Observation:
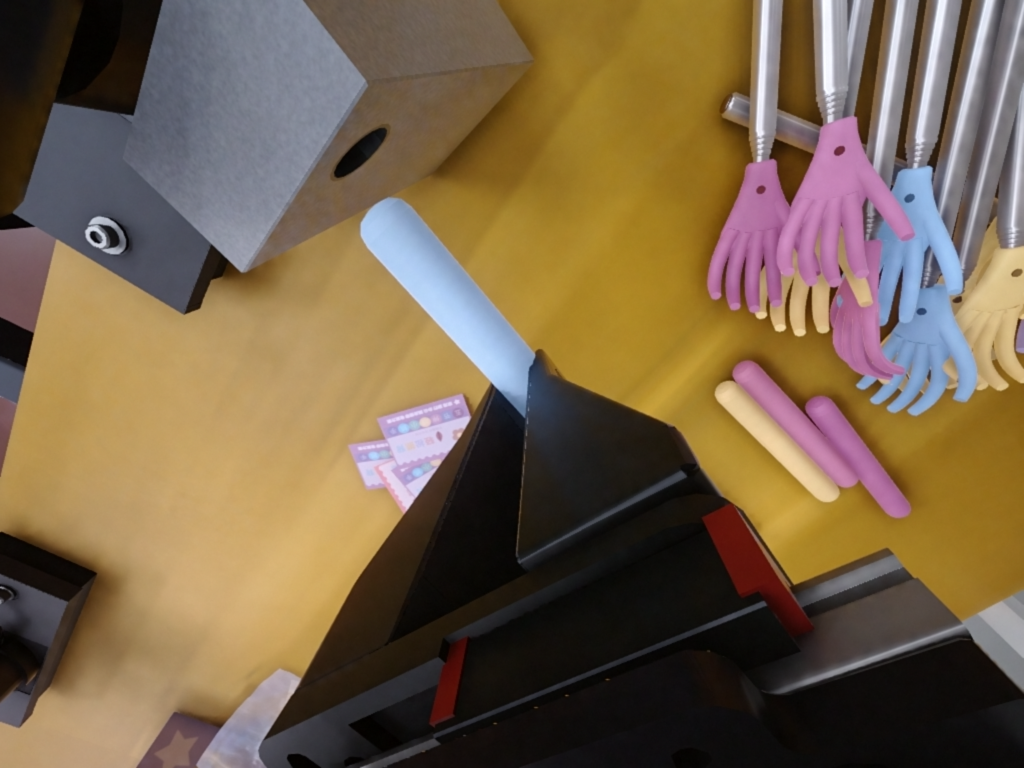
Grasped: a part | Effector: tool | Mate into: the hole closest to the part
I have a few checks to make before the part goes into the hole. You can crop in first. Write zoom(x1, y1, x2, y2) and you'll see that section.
zoom(150, 50, 540, 440)
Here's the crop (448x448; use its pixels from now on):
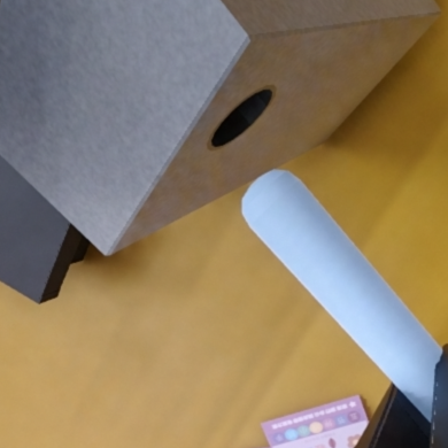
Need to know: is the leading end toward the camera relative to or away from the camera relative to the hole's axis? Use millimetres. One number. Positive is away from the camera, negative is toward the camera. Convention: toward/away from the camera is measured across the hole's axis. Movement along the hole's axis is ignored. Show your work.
Leading end at [255, 181], hole at [242, 118]
Gap along the axis ≈ 11.9 mm
Pushed straight in, it lands at [208, 126]
Its miss has a component of 16.6 px toward the camera
Scale that way ≈ 1.59 px/mm
Offset = 16.6 / 1.59 = 10.4 mm
So: -10.4
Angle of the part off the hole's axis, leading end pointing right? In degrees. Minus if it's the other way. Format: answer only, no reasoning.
0
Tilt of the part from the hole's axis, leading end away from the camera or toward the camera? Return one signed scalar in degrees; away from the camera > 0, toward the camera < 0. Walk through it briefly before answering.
If it were straight, the part would be seen about 81° from end-on
It's seen about 84° from end-on
Its rear end leans 84 - 81 = 3° away from the camera, so its leading end points toward the camera
So: -3
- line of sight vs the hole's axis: 76°
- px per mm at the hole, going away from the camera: 1.4
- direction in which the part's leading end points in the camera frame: [-0.62, -0.69, -0.37]
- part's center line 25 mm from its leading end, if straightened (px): [343, 282]
